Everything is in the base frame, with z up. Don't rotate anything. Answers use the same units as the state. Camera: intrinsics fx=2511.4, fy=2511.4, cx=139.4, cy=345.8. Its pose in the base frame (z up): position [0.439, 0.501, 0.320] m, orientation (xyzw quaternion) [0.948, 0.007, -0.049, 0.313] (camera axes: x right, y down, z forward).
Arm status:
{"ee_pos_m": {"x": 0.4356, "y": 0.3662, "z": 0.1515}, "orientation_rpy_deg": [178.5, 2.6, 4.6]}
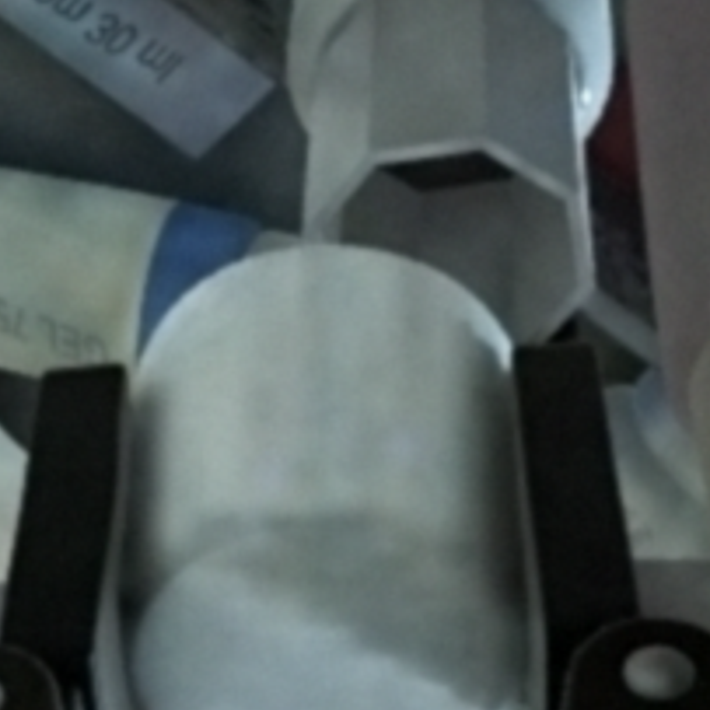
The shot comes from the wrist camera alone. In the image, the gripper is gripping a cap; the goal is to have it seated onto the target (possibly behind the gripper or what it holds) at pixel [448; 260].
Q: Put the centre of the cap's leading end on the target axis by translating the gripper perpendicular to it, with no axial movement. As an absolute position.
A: {"x": 0.4463, "y": 0.3630, "z": 0.1515}
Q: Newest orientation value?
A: [178.5, 2.6, 4.6]
